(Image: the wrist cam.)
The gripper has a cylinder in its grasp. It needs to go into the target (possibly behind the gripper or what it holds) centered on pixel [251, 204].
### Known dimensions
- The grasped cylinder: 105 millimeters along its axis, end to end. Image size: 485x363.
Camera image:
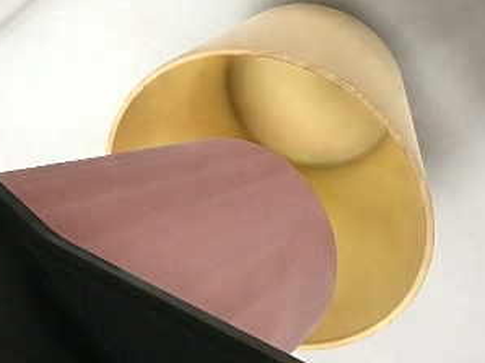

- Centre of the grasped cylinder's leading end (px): (231, 243)
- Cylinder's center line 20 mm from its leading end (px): (191, 262)
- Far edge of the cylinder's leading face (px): (183, 325)
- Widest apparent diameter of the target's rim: 336 px
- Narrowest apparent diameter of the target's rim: 265 px
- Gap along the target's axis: 17 mm
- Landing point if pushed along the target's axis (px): (251, 202)
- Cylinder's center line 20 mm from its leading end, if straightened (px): (203, 301)
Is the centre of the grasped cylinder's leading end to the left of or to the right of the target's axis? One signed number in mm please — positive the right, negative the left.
0
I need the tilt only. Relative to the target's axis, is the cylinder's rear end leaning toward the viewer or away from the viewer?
Toward
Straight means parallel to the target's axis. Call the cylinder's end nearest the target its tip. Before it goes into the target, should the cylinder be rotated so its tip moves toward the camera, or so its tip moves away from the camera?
It should be rotated so its tip moves toward the camera.
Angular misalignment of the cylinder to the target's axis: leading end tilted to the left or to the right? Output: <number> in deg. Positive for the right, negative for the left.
+14
